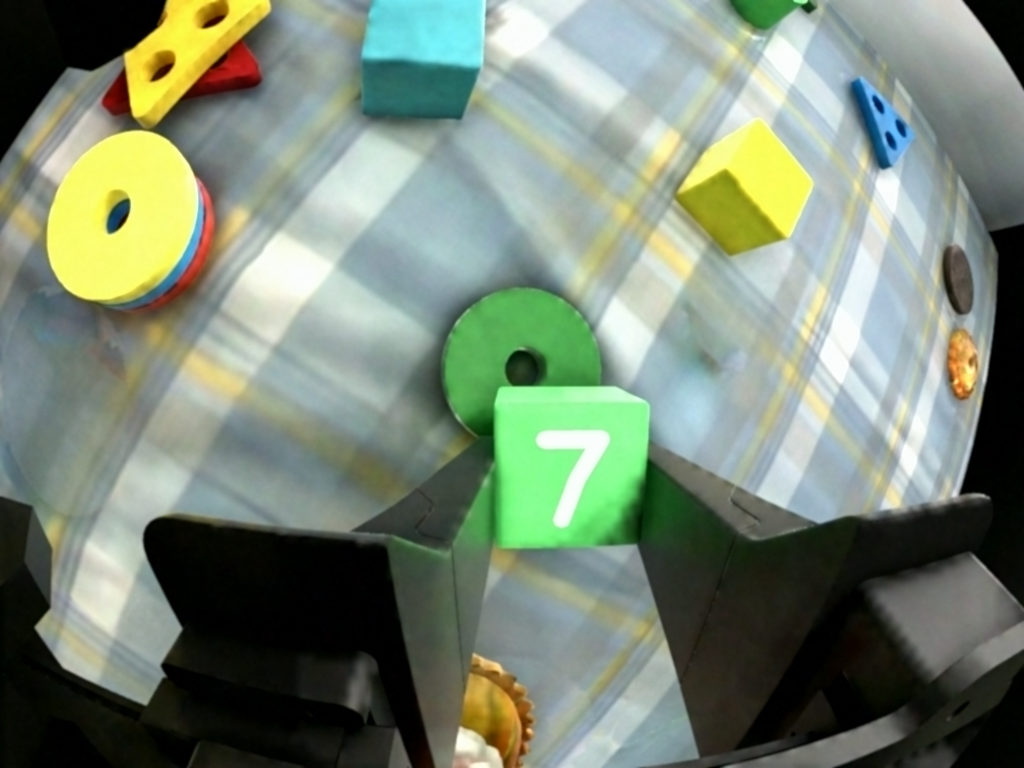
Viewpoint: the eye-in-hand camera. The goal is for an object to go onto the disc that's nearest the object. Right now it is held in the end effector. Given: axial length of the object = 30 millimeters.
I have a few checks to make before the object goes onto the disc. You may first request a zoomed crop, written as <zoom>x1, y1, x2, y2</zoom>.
<zoom>240, 240, 730, 730</zoom>
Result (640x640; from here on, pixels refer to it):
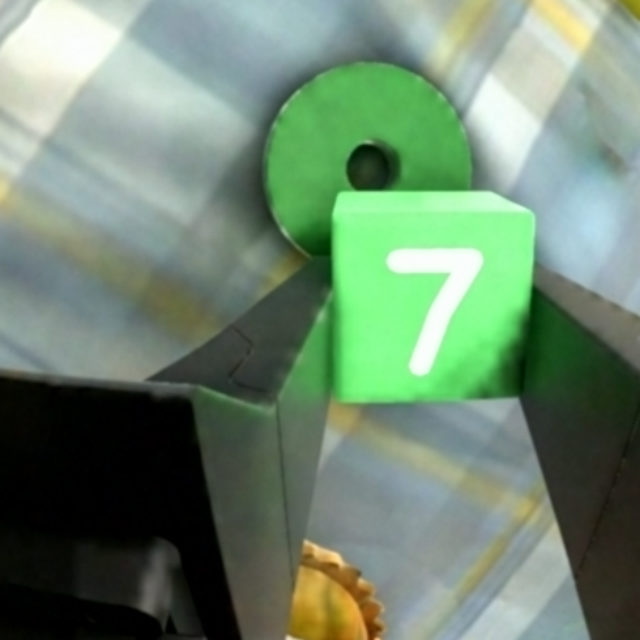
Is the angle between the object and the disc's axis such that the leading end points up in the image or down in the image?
up
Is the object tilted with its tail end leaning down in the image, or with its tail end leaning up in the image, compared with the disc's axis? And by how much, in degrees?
7° down
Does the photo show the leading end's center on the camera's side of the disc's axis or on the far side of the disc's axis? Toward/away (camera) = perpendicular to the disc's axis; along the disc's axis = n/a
far side
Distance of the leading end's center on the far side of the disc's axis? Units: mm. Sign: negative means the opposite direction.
8.9
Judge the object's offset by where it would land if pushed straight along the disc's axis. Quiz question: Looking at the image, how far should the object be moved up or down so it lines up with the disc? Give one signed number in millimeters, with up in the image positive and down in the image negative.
+18.0 mm
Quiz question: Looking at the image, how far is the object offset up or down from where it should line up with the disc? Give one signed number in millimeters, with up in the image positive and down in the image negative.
-18.0 mm
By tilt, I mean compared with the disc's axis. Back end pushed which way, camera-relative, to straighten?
Away from the camera.
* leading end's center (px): (415, 268)
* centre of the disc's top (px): (374, 169)
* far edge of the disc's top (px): (471, 188)
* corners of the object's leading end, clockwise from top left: (337, 191), (493, 191), (487, 339), (338, 341)
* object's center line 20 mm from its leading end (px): (426, 294)
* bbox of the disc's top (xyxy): [267, 62, 471, 276]
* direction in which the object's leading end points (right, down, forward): [0.00, -0.09, 1.00]
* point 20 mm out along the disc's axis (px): (408, 167)
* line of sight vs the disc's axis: 17°
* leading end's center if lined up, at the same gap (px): (388, 168)
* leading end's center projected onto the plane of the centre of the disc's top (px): (399, 262)
